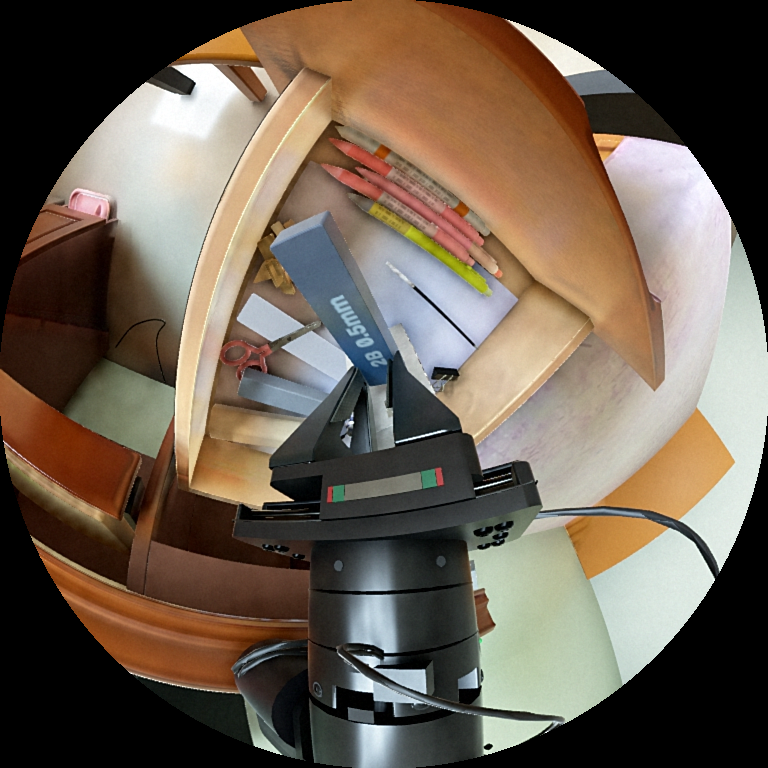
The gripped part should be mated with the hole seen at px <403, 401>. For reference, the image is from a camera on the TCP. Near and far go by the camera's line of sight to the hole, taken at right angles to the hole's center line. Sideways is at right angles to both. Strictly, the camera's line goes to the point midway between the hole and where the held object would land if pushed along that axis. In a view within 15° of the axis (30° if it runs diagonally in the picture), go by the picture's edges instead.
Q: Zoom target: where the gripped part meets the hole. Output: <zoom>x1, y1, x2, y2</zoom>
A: <zoom>260, 270, 460, 470</zoom>
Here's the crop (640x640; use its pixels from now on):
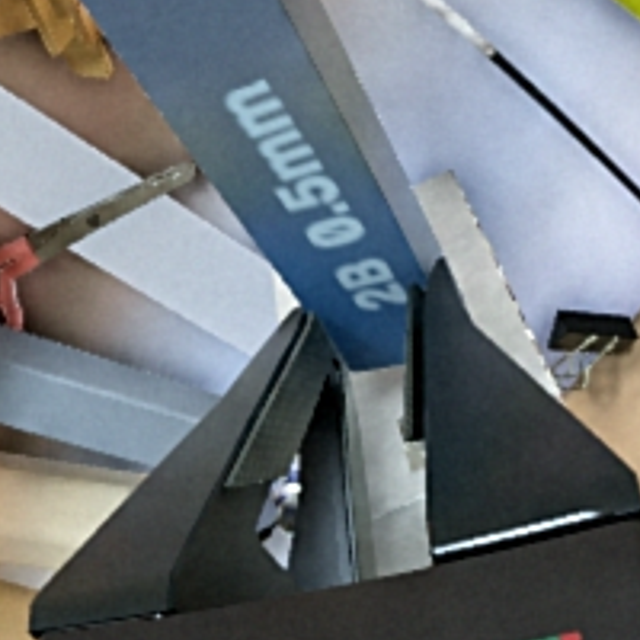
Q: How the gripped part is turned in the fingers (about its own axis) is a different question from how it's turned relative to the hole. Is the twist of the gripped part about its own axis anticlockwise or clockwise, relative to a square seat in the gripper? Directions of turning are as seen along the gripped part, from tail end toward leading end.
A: Clockwise
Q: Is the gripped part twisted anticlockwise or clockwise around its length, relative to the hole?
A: Clockwise
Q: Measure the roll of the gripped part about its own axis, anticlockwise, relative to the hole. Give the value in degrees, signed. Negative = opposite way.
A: -18
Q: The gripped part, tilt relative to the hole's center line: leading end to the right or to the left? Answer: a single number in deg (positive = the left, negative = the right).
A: +1
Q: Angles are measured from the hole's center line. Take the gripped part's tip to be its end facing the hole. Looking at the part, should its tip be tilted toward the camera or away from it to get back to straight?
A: toward
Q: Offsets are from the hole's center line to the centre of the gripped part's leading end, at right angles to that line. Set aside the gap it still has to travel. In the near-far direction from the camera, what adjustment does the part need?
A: Move it nearer the camera.
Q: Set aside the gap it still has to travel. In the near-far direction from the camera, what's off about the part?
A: It's too far from the camera.
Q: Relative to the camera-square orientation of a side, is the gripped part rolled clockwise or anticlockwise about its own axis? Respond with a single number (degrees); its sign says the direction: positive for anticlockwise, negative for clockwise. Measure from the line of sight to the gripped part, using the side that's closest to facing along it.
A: -27
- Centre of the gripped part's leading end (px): [408, 335]
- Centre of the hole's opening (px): [459, 420]
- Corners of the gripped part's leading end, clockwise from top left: [354, 316], [465, 296], [466, 357], [350, 375]
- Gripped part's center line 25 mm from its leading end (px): [361, 257]
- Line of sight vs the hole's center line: 44°
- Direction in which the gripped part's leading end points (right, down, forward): [0.33, 0.51, 0.80]
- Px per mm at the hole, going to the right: 5.3
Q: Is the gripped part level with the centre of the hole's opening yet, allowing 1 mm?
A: No
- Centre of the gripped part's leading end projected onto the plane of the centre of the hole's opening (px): [434, 377]
